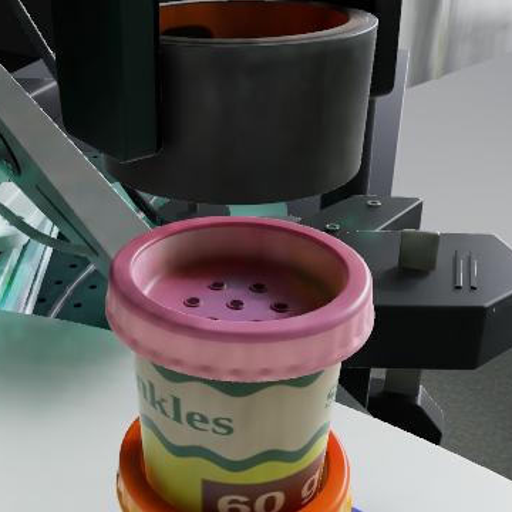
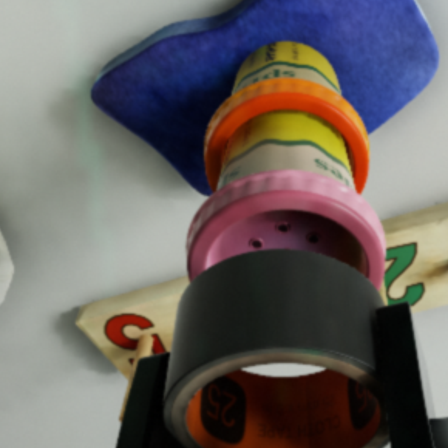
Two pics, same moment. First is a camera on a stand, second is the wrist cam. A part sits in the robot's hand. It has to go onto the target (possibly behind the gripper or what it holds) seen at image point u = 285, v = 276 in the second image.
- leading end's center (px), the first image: (228, 158)
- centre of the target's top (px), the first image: (235, 263)
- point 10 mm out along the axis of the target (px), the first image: (235, 215)
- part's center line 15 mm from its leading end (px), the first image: (230, 77)
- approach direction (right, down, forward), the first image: [0.06, 0.91, 0.42]
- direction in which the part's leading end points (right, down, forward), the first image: [0.04, 0.90, 0.44]
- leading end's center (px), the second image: (283, 325)
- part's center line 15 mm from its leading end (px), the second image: (283, 379)
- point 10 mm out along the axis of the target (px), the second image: (285, 304)
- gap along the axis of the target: 20.1 mm
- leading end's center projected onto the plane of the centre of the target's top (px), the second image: (284, 265)
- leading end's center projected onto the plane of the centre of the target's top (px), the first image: (227, 255)
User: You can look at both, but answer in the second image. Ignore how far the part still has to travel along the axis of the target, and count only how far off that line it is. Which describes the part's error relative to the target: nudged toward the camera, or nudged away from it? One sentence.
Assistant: It's nudged toward the camera.
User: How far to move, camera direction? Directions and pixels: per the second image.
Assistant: 3.6 mm away from the camera.
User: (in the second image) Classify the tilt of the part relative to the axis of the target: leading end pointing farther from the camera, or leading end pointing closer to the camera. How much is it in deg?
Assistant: 1° closer
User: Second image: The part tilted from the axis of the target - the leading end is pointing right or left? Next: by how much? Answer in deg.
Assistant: 1° left
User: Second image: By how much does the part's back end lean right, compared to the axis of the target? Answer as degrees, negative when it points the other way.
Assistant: +1
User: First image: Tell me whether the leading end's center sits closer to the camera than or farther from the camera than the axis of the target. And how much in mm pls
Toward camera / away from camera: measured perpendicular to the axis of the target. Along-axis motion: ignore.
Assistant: 3.3 mm farther
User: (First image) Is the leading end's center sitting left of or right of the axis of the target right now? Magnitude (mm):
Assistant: 1.5 mm left
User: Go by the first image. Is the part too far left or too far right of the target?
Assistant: left
